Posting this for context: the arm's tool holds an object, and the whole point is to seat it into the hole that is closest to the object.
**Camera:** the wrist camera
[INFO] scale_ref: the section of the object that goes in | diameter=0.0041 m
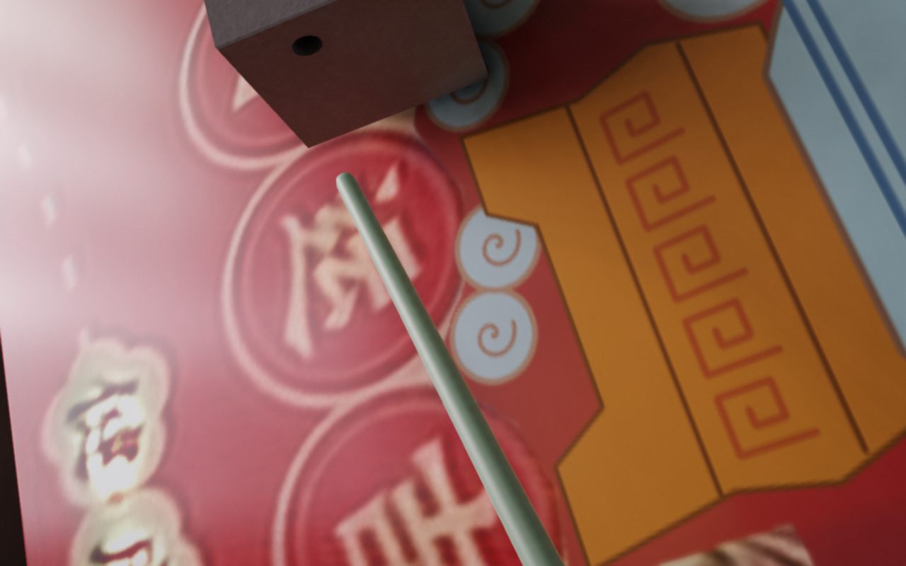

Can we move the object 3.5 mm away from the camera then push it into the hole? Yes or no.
No. Swing the object's rear end 9 deg left and 16 deg away from the camera, pivoting on its leading end. Then make that move, and push it straight in.
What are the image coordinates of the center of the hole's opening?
(307, 45)
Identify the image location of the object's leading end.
(342, 176)
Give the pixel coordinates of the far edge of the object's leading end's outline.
(345, 183)
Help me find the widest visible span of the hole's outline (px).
32 px
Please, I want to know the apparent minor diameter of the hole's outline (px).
20 px
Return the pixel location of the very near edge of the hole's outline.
(304, 36)
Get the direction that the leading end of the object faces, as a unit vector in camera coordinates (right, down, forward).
[-0.42, -0.73, 0.54]
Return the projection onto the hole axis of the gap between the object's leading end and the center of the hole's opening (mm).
33.8 mm
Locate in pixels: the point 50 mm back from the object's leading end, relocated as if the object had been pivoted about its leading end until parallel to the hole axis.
(412, 425)
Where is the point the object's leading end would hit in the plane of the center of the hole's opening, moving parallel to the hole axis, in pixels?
(303, 35)
